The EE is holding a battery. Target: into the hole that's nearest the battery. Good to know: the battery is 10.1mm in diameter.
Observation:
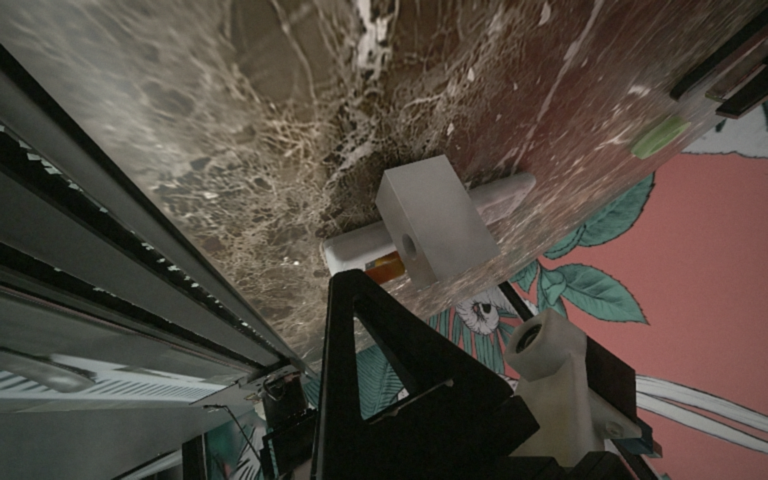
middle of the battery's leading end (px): [401, 266]
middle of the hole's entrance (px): [409, 246]
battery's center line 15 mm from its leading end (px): [380, 274]
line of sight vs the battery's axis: 57°
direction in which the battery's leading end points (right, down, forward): [0.81, -0.26, 0.52]
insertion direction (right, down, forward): [0.90, -0.32, 0.30]
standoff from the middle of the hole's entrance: 1.7 mm
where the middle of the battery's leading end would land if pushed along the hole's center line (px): [404, 265]
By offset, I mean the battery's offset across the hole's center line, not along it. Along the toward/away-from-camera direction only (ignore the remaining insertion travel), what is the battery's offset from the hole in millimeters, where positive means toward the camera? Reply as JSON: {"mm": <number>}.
{"mm": -17.6}
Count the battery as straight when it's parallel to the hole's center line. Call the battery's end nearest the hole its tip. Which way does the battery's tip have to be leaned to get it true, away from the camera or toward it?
Toward
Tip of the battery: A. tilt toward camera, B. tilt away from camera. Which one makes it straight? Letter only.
A
